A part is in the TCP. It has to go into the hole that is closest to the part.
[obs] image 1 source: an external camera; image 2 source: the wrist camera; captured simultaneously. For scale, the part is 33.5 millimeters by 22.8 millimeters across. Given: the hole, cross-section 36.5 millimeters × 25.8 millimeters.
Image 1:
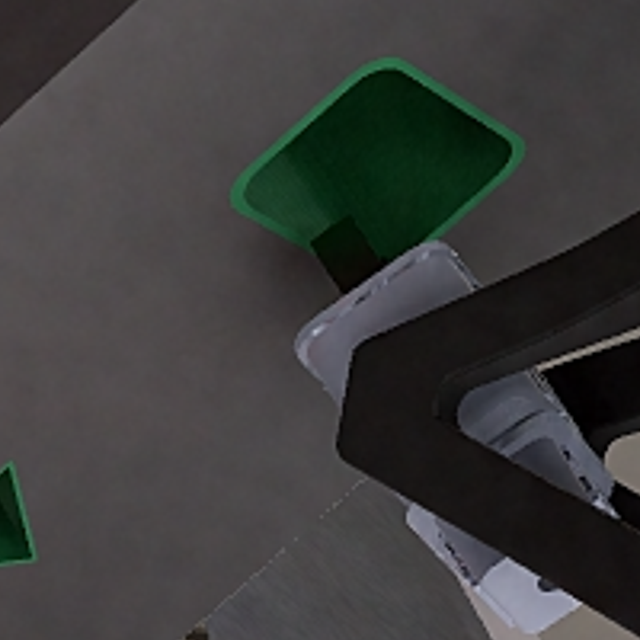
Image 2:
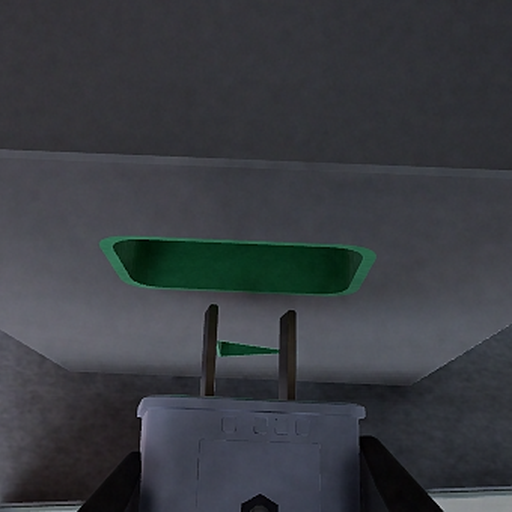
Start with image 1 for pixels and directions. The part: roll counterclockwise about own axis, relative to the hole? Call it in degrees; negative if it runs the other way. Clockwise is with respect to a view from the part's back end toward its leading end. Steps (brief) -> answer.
Across its leading end, its midline runs from (327, 264) to (368, 235)
Matched to the hole, that would run from (330, 266) to (366, 234)
So it's rolled about 11° clockwise
=> -11
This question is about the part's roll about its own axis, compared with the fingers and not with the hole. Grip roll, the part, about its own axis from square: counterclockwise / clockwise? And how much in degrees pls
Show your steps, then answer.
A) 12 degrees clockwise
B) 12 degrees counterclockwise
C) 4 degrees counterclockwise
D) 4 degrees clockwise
Across its leading end, its midline runs from (327, 264) to (368, 235)
Square in the fingers, that would run from (330, 266) to (366, 234)
So it's rolled about 12° clockwise
=> A
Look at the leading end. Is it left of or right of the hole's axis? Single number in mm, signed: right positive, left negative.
-8.8
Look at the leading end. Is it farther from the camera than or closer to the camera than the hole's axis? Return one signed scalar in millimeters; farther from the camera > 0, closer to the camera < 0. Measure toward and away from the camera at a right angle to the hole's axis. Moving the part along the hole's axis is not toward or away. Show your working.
Image 1: leading end at (348, 250), hole at (380, 172)
Image 2: leading end at (250, 310), hole at (238, 269)
Let g be the gap along the axis, d the offset away from image 1's camera, and s the offset to the right in image 1
s ≈ -8.8 mm
In image 1 it looks 5.9 mm out along the axis: 0.83 g + 0.55 d + 0.01 s = 5.9
In image 2 it looks 2.2 mm across the axis (right is positive): 0.97 d + 0.22 s = 2.2
Solving: g = 4.4 mm, d = 4.3 mm
=> 4.3
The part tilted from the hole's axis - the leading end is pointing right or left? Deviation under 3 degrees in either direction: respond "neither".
neither
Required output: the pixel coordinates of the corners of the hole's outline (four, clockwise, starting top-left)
(229, 195), (382, 58), (525, 151), (379, 280)
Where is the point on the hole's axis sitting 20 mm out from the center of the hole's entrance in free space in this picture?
(455, 285)
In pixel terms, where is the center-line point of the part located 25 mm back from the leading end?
(442, 394)
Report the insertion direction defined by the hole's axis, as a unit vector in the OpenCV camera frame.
[-0.48, -0.68, 0.55]
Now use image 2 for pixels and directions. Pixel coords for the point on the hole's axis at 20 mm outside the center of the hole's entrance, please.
(231, 402)
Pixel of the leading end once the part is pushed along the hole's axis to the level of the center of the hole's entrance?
(251, 286)
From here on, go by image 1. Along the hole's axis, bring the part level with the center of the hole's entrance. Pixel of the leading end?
(332, 226)
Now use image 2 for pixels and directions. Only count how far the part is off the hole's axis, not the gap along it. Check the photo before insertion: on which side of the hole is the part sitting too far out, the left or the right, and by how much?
The right, 2.1 mm
